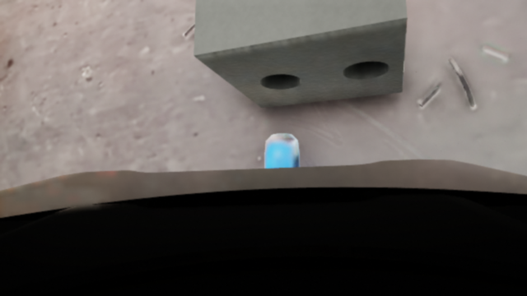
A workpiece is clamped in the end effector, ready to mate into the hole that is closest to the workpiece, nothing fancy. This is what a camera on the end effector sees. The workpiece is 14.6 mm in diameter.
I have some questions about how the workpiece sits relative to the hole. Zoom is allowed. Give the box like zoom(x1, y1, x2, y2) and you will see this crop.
zoom(190, 50, 320, 180)
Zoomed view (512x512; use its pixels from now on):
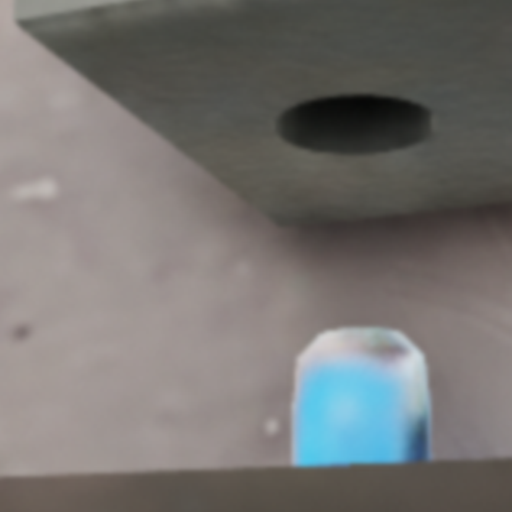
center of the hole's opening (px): (355, 126)

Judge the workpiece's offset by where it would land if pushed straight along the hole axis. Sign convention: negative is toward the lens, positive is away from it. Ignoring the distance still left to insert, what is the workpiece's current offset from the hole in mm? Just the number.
-2.1

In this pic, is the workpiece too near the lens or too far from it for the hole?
Too near
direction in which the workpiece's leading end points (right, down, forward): [0.00, -0.99, 0.16]
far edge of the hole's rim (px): (356, 154)
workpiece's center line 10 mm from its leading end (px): (361, 423)
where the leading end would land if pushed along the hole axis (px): (358, 119)
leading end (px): (360, 331)
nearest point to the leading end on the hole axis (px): (357, 335)

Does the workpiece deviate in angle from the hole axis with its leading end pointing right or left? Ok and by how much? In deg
0°
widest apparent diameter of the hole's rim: 165 px
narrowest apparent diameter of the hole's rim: 60 px
